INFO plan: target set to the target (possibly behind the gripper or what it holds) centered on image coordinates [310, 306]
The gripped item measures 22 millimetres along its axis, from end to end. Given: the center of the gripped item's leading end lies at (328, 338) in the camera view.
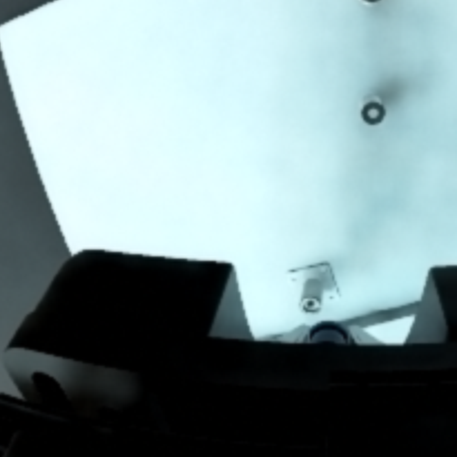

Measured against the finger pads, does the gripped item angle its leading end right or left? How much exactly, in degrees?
Can't tell exactly from this view: probably between 27° left and 20° right. I'd look again from closer, or from another side.

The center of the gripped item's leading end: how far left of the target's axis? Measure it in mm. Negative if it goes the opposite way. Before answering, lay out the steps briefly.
Leading end at (328, 338), target at (310, 306)
Gap along the axis ≈ 20.6 mm
Pushed straight on, it lands at (330, 307)
Its miss has a component of 19.9 px right
Scale that way ≈ 2.7 px/mm
Offset = 19.9 / 2.7 = 7.4 mm
Final answer: -7.4

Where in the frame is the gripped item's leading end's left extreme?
(306, 336)
